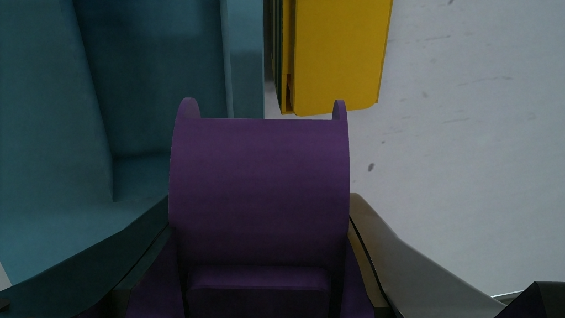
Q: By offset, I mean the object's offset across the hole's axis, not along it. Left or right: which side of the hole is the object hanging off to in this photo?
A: right

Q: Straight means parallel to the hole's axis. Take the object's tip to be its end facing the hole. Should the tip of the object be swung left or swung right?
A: It should be swung left.

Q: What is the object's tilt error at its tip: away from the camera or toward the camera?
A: The tip is off by 2° away from the camera.

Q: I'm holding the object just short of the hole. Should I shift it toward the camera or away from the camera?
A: I should shift it toward the camera.

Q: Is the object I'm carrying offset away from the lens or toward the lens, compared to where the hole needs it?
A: It's offset away from the lens.
